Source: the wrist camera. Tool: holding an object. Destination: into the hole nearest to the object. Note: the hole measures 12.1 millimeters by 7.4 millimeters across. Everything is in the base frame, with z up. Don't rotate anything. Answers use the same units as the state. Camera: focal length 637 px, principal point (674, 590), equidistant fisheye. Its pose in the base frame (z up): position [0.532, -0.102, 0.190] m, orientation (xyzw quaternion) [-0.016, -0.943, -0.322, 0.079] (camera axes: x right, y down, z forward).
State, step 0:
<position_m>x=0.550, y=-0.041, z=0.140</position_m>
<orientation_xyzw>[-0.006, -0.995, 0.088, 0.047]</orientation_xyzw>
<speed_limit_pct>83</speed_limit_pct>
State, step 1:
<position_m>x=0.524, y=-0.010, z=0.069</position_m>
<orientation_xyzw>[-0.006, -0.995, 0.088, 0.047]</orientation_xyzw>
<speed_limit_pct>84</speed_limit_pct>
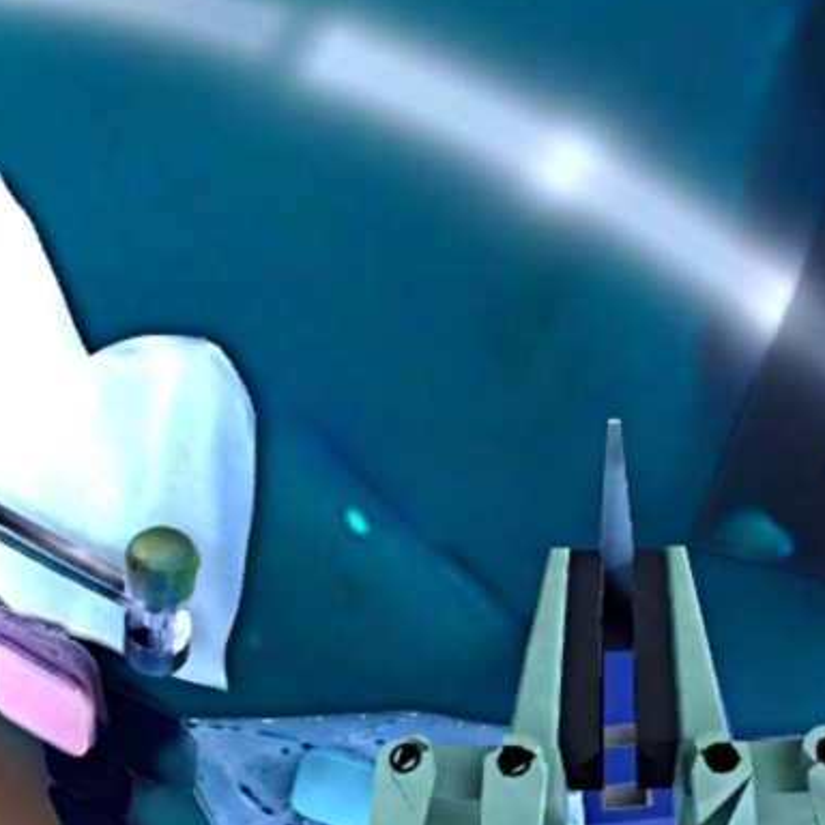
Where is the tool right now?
x=0.524, y=-0.010, z=0.069

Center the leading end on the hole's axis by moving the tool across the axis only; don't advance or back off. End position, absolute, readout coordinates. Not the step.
x=0.526, y=-0.010, z=0.071

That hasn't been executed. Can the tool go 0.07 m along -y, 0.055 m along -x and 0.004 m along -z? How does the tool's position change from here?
x=-0.055, y=-0.070, z=-0.004
